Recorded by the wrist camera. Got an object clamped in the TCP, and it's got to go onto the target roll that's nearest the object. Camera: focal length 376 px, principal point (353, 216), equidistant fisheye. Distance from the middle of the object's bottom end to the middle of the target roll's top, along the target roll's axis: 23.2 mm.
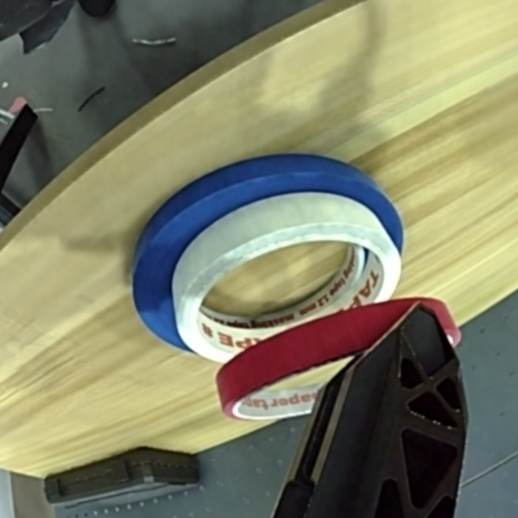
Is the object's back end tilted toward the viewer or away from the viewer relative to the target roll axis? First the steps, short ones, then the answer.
If it were straight, the object would be seen about 68° from end-on
It's seen about 75° from end-on
Its back end leans 75 - 68 = 7° away from the viewer, so its leading end points toward the viewer
Final answer: Away
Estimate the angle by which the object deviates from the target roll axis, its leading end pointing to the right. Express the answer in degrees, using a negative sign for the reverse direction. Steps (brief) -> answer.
Leading end at (335, 356)
10 mm back along its center line: (344, 381)
If it were straight, that would be at (346, 380)
The difference has a component of 2.1 px to the left
At about 2.88 px/mm, that's 2.1 / 2.88 = 0.7 mm
Its back end leans asin(0.7 / 10) = 4° that way, so its leading end points to the right
Final answer: 4
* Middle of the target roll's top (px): (297, 310)
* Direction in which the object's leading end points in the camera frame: [-0.33, -0.76, 0.56]
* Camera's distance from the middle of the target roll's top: 14.7 cm
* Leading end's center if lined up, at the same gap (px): (318, 362)
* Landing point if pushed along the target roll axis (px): (313, 305)
